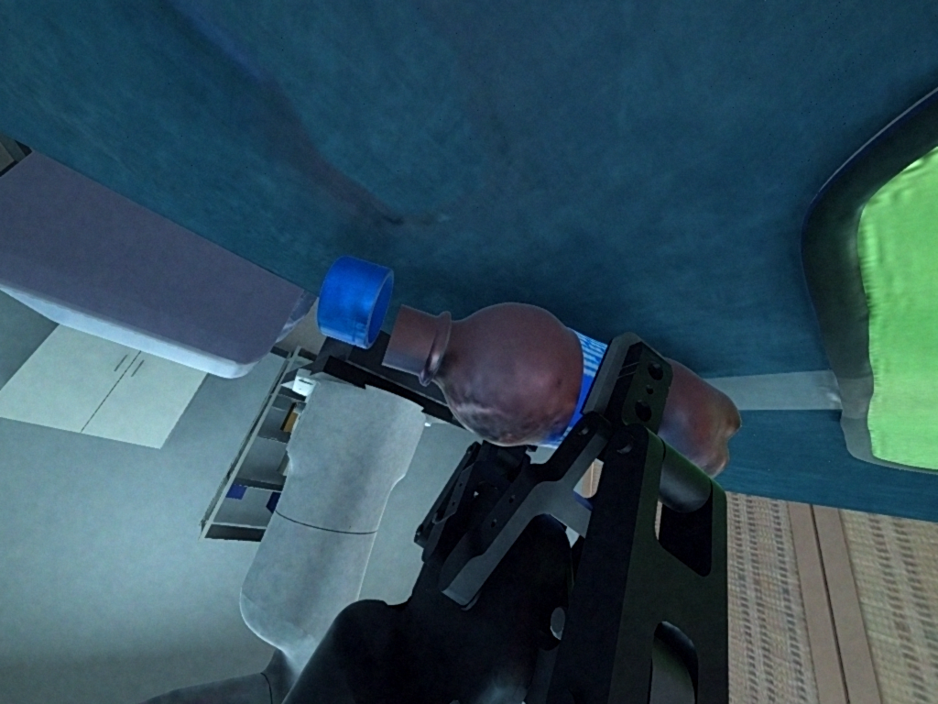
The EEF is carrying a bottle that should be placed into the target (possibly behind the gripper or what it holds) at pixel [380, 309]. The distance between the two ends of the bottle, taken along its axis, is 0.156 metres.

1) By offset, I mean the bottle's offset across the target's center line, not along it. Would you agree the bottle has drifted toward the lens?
No

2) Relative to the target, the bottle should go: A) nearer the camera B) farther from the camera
A

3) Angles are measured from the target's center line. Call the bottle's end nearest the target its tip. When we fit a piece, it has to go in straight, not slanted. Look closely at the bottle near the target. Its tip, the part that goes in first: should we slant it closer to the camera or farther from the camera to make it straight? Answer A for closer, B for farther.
B

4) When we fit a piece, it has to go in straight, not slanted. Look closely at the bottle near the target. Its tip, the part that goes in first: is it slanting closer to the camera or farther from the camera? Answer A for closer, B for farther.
A

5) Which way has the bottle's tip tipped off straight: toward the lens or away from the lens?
Toward the lens, by 5.2°.

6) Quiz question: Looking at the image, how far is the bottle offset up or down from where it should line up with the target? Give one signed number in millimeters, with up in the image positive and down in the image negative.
-7.5 mm
